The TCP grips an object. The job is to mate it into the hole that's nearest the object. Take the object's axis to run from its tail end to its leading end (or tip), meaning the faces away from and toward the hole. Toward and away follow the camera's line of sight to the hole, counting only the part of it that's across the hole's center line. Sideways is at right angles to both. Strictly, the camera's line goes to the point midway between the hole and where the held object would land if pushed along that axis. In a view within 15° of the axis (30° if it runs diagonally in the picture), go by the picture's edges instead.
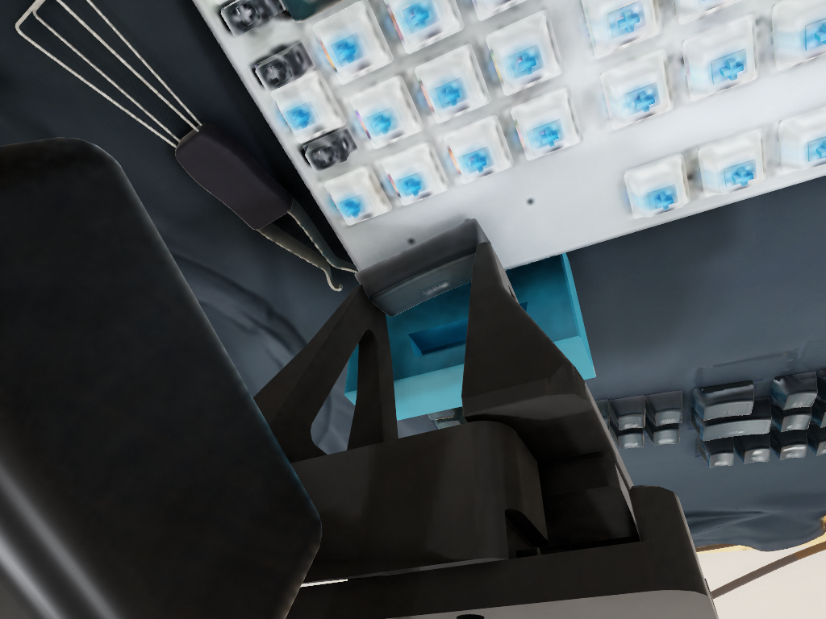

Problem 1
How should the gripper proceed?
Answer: Swing the object's tail end 5 deg right and 10 deg away from the camera, pivoting on its leading end. Turn it 7 deg clockwise, as seen from its tail end. Shift the object 5.9 mm towards the camera. Then slide it straight in.
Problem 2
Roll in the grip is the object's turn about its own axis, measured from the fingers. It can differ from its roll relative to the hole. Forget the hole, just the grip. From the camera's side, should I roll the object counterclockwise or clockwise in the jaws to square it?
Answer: clockwise
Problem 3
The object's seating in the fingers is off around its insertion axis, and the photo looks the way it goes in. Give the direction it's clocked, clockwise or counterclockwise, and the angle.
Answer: counterclockwise, 7°
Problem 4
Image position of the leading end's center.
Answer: (439, 287)
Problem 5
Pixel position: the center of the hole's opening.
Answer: (466, 330)
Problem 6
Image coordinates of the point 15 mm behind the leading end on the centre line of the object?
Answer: (419, 263)
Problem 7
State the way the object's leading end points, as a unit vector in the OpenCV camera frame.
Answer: [0.44, 0.45, 0.78]
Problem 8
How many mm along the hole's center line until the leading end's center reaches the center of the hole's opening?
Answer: 18.0 mm
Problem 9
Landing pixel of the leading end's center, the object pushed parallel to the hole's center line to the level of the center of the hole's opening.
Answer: (459, 320)
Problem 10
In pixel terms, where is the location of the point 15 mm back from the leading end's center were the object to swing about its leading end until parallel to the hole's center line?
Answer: (419, 256)
